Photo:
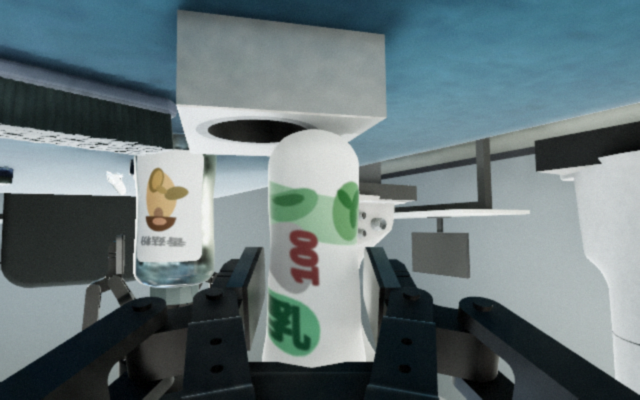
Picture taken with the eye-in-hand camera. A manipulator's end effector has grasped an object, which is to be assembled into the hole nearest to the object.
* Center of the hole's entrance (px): (258, 132)
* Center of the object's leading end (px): (313, 139)
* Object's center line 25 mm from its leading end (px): (313, 197)
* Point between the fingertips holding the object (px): (314, 275)
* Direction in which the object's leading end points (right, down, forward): [-0.01, -0.96, 0.29]
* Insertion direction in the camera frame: [-0.01, -1.00, 0.07]
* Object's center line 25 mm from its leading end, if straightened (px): (314, 199)
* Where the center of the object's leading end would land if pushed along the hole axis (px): (313, 132)
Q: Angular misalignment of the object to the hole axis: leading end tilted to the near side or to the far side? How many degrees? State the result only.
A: Far side, 13°
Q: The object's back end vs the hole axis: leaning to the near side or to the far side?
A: Near side
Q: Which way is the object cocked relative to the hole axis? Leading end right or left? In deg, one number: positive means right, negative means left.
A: 1
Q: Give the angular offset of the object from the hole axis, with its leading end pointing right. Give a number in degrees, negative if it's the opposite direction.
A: 1
